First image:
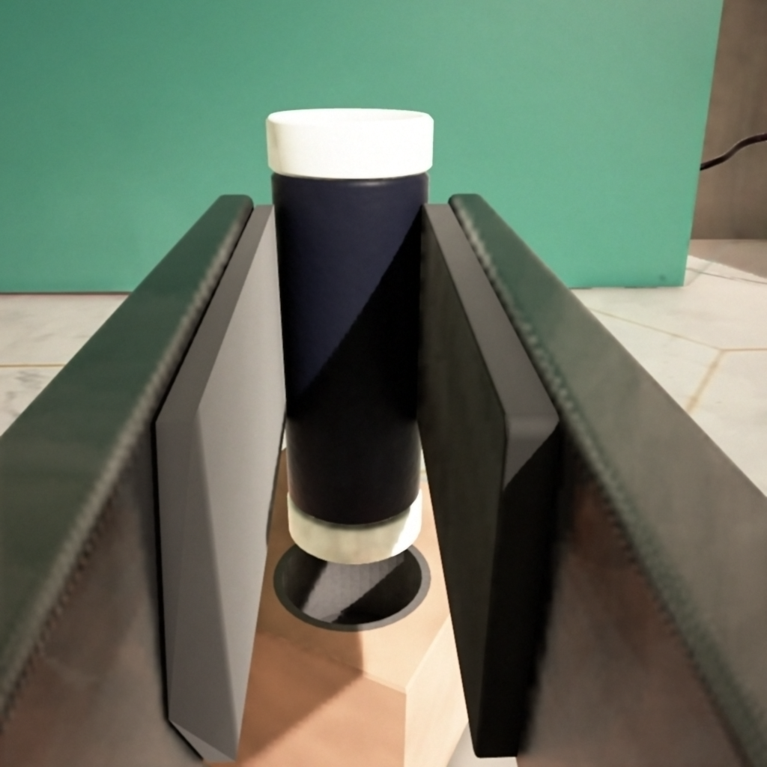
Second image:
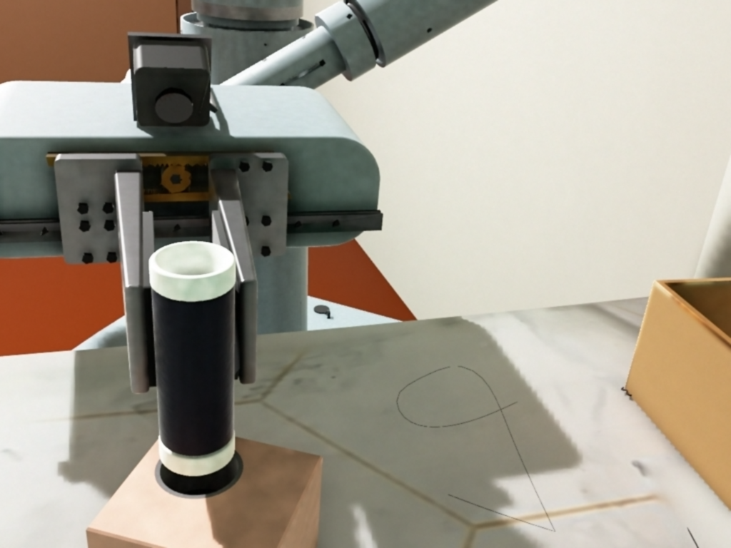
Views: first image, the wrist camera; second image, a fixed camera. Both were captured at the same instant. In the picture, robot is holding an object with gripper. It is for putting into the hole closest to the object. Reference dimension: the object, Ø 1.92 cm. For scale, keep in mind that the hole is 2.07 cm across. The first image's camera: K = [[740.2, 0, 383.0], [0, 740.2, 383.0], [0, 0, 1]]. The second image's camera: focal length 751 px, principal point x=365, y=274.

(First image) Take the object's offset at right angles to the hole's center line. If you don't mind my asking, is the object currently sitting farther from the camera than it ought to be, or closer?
farther
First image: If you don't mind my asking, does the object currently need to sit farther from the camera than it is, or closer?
closer
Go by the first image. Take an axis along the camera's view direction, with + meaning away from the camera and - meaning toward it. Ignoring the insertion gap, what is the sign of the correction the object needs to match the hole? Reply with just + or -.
-
